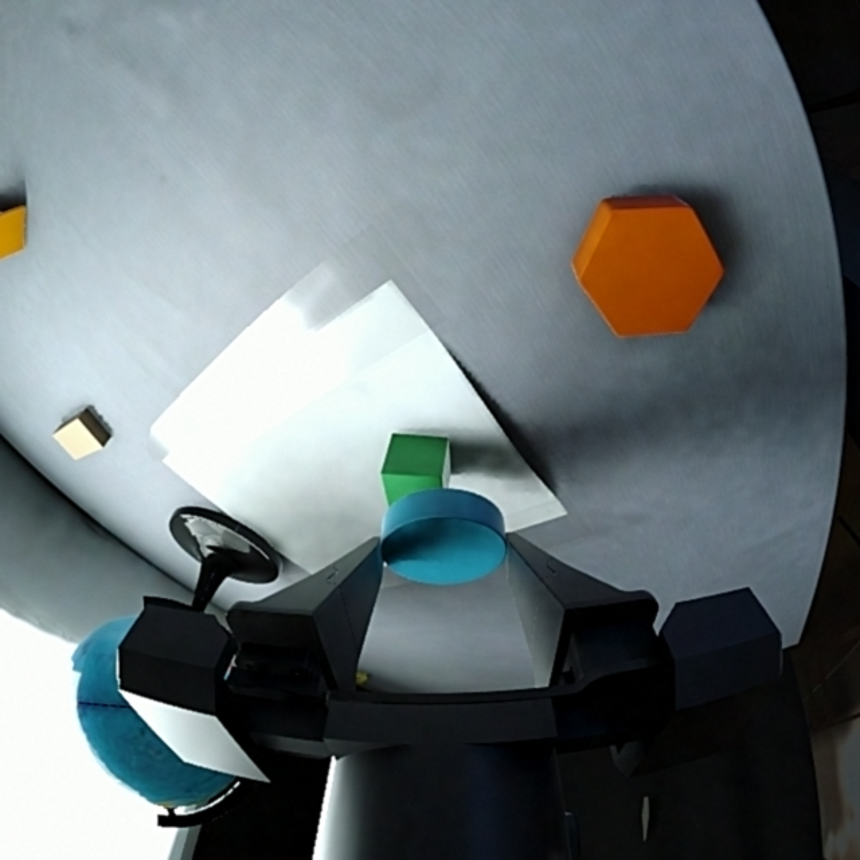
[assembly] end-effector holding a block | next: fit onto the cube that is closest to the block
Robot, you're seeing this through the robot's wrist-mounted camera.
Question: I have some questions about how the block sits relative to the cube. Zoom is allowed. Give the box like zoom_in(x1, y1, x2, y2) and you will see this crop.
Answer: zoom_in(350, 420, 570, 640)
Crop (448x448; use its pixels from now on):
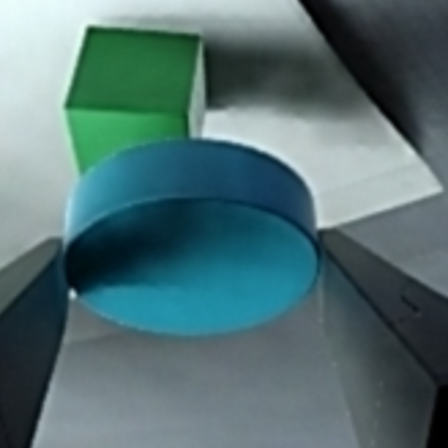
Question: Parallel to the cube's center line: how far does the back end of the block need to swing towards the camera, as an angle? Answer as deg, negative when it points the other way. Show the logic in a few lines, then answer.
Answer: If it were straight, the block would be seen about 56° from end-on
It's seen about 54° from end-on
Its back end leans 56 - 54 = 2° towards the camera, so its leading end points away from the camera
Answer: -2
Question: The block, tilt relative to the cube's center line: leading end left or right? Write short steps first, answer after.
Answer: Leading end at [191, 216]
10 mm back along its center line: [191, 256]
If it were straight, that would be at [185, 256]
The difference has a component of 5.9 px right
At about 4.96 px/mm, that's 5.9 / 4.96 = 1.2 mm
Its back end leans asin(1.2 / 10) = 7° that way, so its leading end points left
Answer: left
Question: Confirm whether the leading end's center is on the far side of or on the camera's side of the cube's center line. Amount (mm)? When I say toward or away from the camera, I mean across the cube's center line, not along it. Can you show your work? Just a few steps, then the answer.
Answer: Leading end at [191, 216], cube at [130, 153]
Gap along the axis ≈ 13.4 mm
Pushed straight on, it lands at [198, 166]
Its miss has a component of 0.7 px away from the camera
Scale that way ≈ 2.81 px/mm
Offset = 0.7 / 2.81 = 0.2 mm
Answer: 0.2 mm to the far side
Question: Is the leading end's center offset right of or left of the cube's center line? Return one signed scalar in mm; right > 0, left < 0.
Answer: 15.1
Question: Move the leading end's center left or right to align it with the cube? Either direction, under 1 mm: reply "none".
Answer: left
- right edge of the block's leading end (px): [311, 224]
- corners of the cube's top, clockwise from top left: [60, 107], [189, 115], [195, 194], [78, 186]
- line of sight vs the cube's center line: 52°
